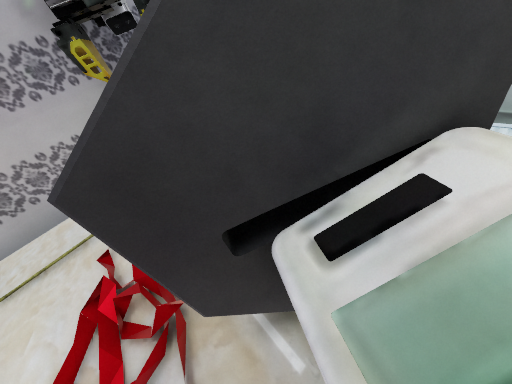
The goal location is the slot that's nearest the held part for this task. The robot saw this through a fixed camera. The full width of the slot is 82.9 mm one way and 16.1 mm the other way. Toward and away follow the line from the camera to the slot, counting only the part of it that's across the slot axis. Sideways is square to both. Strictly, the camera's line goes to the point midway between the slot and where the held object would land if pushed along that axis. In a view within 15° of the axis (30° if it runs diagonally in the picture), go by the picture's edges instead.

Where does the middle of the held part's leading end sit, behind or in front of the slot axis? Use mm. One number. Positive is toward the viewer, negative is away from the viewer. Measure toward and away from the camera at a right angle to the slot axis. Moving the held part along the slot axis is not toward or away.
-7
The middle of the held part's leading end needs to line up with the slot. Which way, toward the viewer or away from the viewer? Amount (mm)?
Toward, 7 mm
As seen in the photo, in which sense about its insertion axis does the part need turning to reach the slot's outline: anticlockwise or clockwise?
clockwise
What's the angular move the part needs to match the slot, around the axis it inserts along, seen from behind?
11 degrees clockwise
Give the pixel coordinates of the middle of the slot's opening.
(330, 199)
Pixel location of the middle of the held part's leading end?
(360, 191)
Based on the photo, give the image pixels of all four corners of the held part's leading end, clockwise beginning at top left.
(271, 234), (452, 124), (448, 149), (283, 248)
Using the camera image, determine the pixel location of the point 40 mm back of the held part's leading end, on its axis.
(481, 295)
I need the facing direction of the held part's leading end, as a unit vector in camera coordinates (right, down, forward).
[-0.28, -0.58, 0.77]
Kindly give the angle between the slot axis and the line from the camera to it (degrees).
53°
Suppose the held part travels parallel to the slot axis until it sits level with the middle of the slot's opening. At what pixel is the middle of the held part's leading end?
(358, 190)
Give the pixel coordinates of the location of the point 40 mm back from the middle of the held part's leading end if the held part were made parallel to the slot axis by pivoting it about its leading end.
(483, 294)
